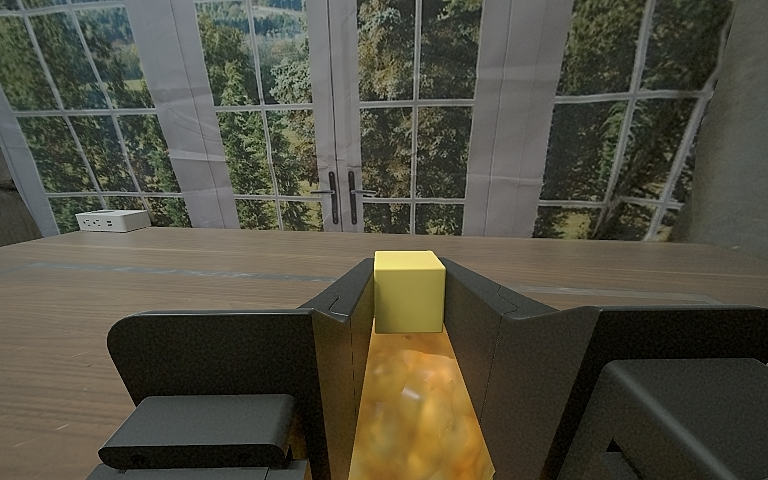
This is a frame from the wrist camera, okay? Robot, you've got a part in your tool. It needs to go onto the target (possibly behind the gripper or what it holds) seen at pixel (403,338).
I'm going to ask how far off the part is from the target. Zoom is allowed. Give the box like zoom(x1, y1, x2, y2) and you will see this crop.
zoom(330, 230, 460, 360)
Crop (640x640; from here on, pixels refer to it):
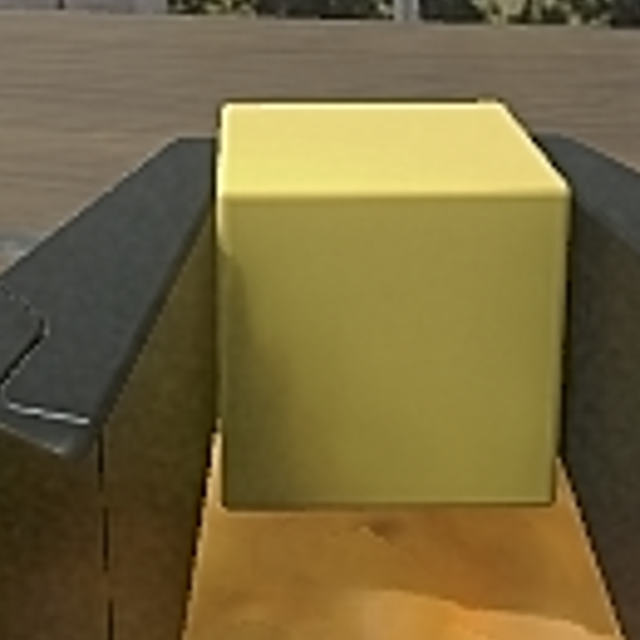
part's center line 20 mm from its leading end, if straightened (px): [376, 204]
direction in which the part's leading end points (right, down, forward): [0.00, 0.98, 0.20]
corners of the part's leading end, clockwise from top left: [224, 365], [494, 362], [558, 511], [219, 514]
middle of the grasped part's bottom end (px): [372, 430]
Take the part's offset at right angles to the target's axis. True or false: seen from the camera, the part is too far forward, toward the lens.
False
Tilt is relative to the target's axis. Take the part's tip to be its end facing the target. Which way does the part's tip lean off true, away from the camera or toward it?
Toward
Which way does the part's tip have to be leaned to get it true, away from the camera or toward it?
Away
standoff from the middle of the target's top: 6 mm
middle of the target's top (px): [363, 532]
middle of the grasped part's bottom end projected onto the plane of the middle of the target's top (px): [371, 488]
